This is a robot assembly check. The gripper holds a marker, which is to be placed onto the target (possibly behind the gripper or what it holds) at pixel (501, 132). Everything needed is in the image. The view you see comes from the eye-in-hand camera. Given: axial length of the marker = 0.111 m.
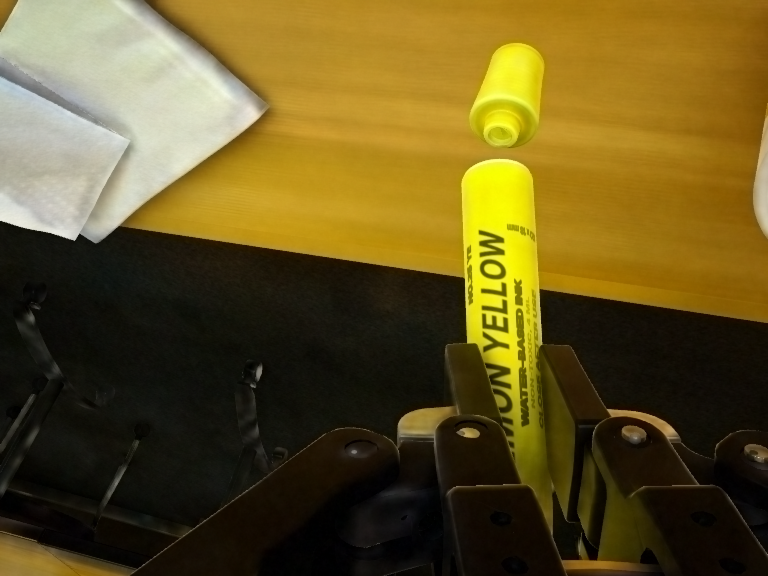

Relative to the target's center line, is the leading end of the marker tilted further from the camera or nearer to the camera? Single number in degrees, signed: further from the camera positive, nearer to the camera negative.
-8
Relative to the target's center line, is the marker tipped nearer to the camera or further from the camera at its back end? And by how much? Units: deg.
8° further
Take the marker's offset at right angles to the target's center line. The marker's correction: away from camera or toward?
Toward the camera.
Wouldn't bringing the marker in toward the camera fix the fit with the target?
Yes
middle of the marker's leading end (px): (496, 177)
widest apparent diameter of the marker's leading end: 71 px
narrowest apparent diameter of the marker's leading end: 39 px
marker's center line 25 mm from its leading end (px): (500, 262)
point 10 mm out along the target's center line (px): (494, 158)
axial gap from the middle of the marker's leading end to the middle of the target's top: 13 mm
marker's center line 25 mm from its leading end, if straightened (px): (478, 251)
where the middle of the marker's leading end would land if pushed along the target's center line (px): (504, 143)
